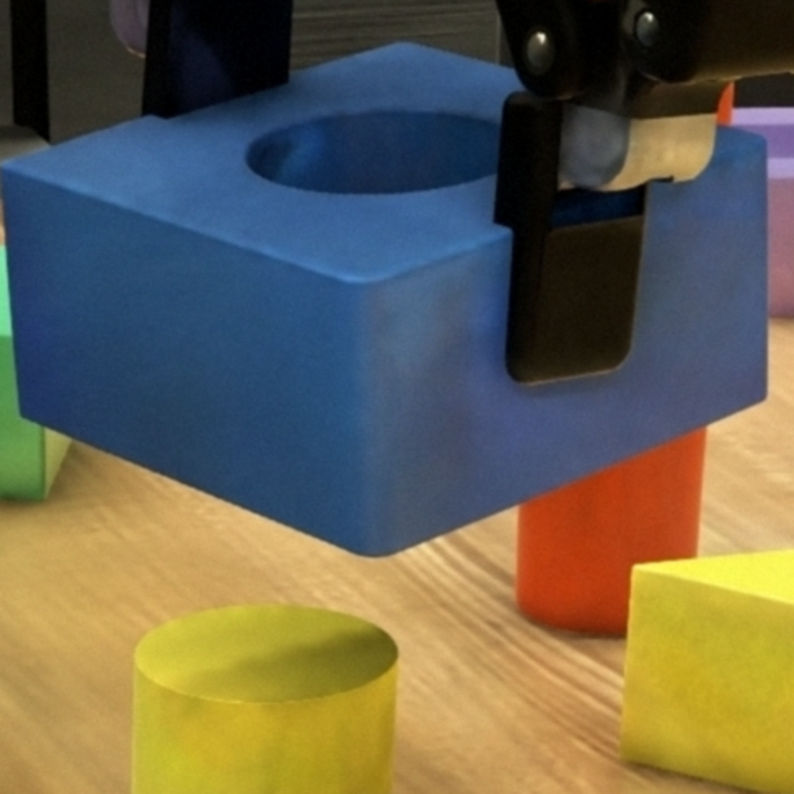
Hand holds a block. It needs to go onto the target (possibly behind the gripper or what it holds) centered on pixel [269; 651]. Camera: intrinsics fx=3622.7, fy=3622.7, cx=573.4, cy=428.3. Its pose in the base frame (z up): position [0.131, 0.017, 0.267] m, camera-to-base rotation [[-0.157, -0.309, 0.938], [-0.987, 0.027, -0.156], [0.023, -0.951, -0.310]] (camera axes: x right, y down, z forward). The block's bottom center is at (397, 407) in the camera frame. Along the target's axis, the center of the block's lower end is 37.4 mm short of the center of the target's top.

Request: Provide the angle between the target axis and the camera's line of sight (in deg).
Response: 68°

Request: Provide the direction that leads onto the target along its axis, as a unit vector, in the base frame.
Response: [0.00, 0.00, -1.00]

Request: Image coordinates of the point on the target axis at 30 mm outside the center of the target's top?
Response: (268, 452)

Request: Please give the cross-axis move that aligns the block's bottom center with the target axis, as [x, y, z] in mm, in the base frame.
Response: [4.1, 17.8, 0.0]

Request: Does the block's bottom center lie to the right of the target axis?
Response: yes

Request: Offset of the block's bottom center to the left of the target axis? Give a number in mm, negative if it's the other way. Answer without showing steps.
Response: -18

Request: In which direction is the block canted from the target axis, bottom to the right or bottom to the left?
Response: right

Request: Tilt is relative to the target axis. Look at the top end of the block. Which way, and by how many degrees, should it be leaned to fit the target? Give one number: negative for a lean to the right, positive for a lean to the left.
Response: -3°

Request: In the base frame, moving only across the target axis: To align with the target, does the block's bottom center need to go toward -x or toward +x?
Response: +x

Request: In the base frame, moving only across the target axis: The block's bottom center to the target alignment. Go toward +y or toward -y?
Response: +y

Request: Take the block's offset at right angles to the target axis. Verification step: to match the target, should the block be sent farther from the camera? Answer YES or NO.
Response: YES

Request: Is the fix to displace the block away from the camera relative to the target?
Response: Yes

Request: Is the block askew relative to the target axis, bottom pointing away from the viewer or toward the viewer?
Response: away

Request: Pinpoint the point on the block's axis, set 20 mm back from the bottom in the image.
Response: (391, 273)

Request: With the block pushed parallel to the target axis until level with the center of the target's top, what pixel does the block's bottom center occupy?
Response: (395, 657)
